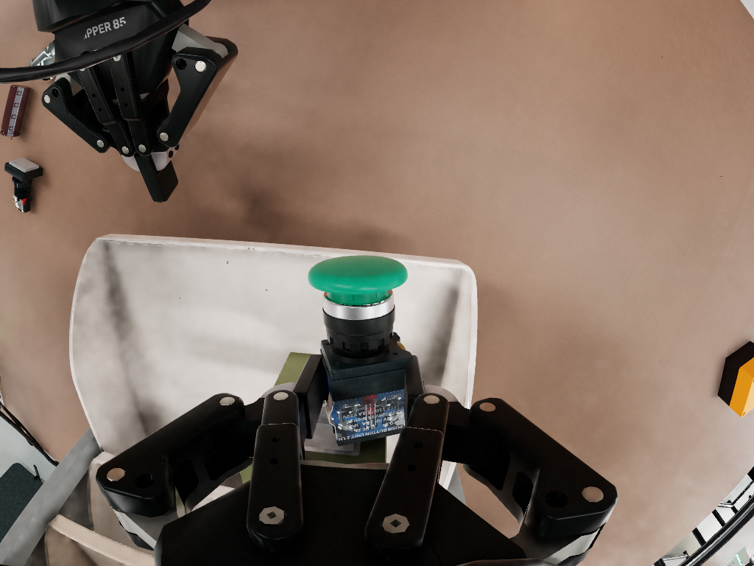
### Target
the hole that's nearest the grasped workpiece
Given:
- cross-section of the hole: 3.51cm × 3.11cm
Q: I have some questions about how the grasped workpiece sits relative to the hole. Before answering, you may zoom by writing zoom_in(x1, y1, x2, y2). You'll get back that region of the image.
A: zoom_in(260, 260, 520, 520)
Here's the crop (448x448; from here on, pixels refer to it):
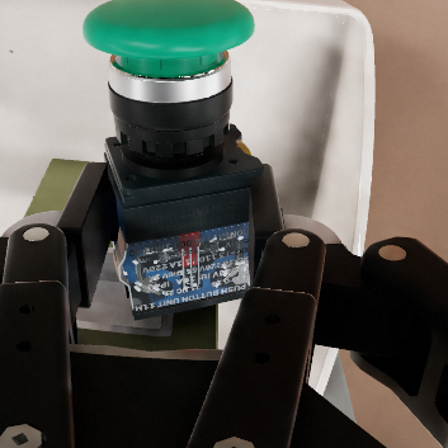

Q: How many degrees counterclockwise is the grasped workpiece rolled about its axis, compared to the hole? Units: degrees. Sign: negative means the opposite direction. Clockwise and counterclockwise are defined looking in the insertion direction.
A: 19

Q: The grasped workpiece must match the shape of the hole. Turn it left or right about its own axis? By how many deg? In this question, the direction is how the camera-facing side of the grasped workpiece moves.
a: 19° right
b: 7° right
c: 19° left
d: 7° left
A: c

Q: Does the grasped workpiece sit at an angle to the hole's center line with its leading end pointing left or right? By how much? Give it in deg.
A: right, 5°

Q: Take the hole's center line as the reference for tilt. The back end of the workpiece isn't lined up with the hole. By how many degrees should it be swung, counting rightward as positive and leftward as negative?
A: +5°

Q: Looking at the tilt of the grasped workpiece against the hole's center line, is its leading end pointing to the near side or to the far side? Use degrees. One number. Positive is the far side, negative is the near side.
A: -1

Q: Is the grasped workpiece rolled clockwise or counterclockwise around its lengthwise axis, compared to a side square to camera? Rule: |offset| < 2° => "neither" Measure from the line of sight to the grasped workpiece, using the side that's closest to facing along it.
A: counterclockwise

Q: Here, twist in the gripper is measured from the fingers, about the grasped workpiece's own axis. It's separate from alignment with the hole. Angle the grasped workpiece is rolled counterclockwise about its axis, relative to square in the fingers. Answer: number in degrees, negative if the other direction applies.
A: 19
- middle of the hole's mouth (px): (103, 285)
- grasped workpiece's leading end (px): (178, 277)
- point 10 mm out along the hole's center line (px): (103, 259)
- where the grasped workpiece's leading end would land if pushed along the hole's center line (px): (178, 290)
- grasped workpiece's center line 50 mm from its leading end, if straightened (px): (190, 120)
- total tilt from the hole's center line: 5°
